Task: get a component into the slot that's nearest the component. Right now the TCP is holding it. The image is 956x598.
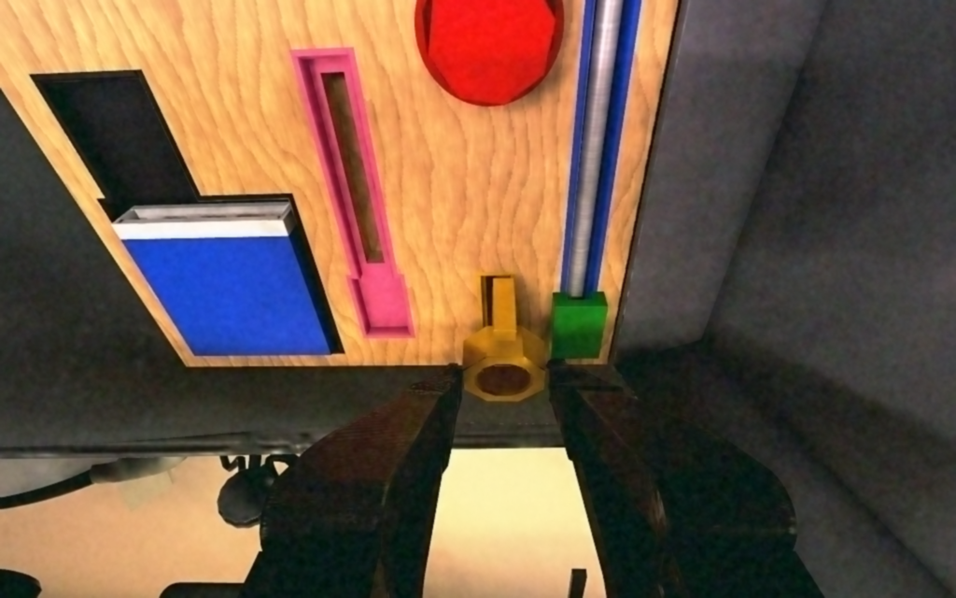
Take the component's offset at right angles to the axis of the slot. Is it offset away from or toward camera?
Toward

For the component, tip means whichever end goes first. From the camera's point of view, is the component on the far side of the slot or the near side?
The near side

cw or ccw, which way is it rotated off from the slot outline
cw

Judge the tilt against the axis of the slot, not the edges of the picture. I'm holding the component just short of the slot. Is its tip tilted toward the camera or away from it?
Toward the camera.

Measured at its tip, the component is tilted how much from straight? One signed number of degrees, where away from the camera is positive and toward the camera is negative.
-8°

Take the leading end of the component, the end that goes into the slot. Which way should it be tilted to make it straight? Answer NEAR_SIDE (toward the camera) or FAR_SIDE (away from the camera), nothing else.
FAR_SIDE

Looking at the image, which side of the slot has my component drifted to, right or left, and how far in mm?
Right, 2.1 mm

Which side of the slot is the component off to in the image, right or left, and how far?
Right, 2.1 mm

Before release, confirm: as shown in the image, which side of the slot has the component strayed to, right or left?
Right
